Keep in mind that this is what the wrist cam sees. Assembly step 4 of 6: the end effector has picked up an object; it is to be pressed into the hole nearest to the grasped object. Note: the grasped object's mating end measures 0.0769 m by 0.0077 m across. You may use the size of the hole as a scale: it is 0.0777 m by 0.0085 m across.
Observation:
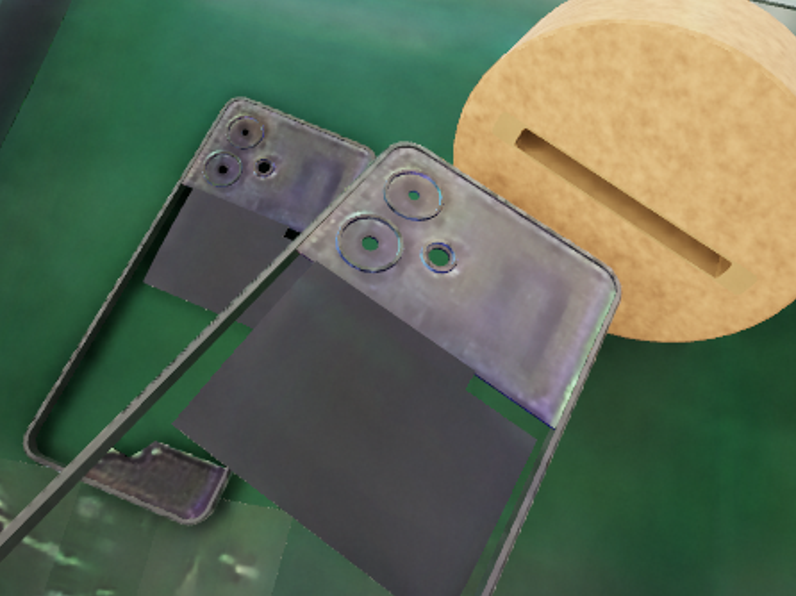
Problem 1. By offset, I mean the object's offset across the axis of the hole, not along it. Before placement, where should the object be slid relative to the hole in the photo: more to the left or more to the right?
It should be slid more to the right.
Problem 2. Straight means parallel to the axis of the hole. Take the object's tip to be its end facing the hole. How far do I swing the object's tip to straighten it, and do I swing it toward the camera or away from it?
9°, away from the camera
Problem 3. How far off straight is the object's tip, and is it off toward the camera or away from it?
9°, toward the camera
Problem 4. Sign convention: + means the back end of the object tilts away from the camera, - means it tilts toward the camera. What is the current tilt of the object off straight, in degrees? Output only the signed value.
+9
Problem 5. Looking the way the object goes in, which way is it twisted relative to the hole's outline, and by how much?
Counterclockwise, 2°
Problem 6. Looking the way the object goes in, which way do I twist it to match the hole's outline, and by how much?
Clockwise, 2°
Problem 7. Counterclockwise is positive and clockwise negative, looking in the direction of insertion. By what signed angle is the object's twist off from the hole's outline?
+2°
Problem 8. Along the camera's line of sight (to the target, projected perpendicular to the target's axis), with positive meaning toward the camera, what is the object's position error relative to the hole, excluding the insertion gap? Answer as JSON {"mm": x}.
{"mm": 3.1}
